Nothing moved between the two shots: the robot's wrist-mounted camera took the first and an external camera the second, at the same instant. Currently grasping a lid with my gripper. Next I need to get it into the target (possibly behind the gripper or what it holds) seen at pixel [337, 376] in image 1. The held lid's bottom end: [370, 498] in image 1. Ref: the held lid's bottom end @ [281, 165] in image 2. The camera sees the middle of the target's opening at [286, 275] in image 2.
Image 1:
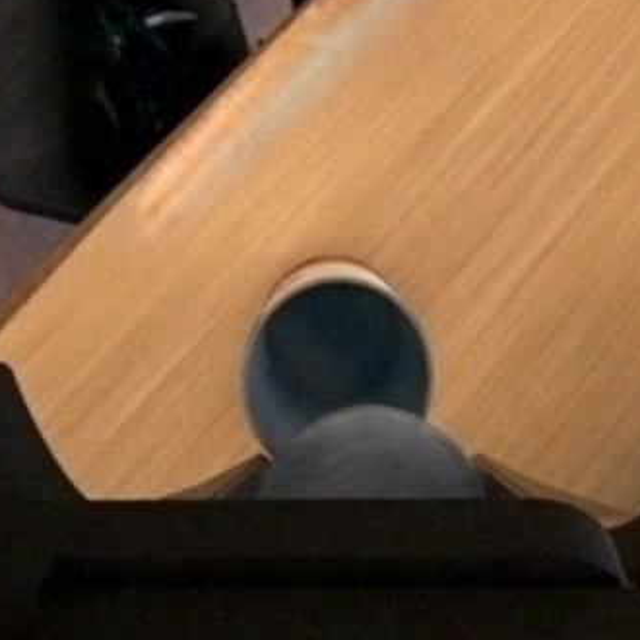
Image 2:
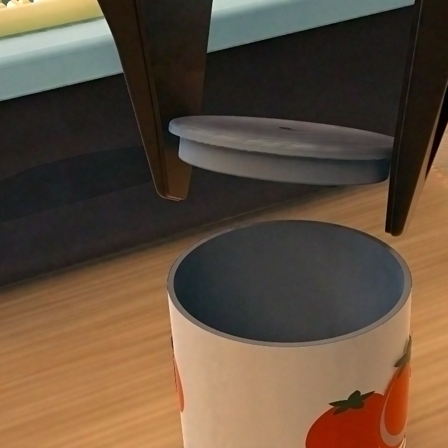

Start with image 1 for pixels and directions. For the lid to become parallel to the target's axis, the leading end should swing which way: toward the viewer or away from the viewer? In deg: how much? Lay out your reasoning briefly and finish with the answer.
If it were straight, the lid would be seen about 22° from end-on
It's seen about 40° from end-on
Its tail end leans 40 - 22 = 18° away from the viewer, so its leading end points toward the viewer
So: away, 18 degrees

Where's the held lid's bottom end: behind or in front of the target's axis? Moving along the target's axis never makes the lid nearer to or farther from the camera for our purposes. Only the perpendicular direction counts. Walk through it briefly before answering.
Image 1: leading end at [370, 498], target at [337, 376]
Image 2: leading end at [281, 165], target at [286, 275]
Let g be the gap along the axis, d the offset away from image 1's camera, and s the offset to the right in image 1
s ≈ 2.7 mm
In image 1 it looks 23.3 mm out along the axis: 0.24 g + 0.97 d - 0.03 s = 23.3
In image 2 it looks 22.0 mm out along the axis: 0.85 g + 0.52 d + 0.06 s = 22.0
Solving: g = 12.9 mm, d = 20.9 mm
So: behind

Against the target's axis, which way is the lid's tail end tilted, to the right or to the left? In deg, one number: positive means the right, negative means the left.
-6
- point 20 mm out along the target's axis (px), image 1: [341, 402]
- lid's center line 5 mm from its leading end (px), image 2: [284, 140]
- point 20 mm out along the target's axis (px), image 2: [283, 177]
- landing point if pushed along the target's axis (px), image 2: [283, 221]
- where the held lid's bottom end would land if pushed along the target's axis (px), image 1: [365, 473]
